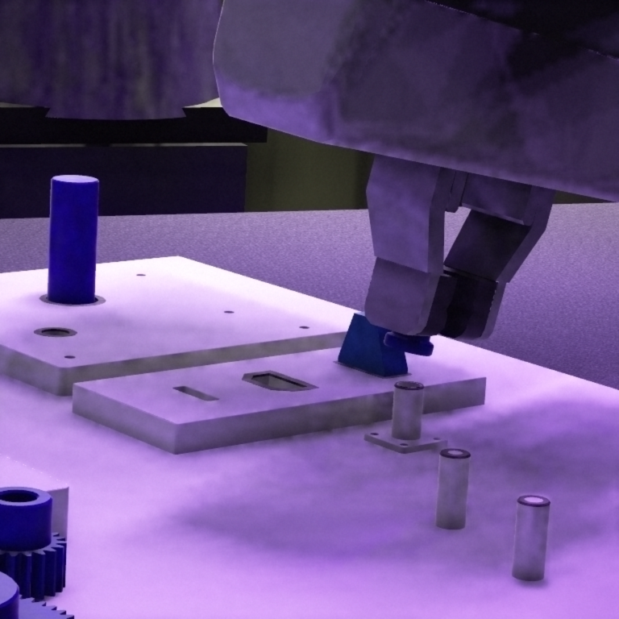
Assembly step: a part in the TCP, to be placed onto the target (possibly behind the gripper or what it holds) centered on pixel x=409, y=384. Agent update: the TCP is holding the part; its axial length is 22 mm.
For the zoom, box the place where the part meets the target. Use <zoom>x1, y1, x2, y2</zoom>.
<zoom>370, 300, 470, 400</zoom>
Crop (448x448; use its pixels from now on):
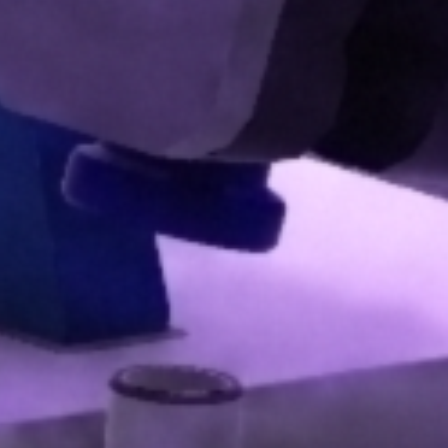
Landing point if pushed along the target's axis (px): (157,384)
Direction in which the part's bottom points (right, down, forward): [-0.24, 0.96, 0.10]
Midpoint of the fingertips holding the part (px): (247,165)
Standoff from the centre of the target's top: 10 mm
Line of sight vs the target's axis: 76.2°
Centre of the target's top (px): (176,379)
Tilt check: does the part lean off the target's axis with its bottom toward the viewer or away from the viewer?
Toward
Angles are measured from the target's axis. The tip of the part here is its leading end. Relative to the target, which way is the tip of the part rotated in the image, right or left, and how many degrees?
Left, 10.5 degrees
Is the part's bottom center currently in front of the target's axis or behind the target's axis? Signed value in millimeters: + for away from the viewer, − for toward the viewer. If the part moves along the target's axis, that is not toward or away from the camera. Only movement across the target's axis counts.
-2
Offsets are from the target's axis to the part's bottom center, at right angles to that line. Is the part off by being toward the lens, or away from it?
Toward the lens, 2 mm.
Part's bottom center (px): (167,224)
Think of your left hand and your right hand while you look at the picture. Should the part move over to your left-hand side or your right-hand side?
It should move over to the right-hand side.
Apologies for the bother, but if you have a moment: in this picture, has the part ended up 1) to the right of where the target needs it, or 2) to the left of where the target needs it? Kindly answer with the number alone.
2
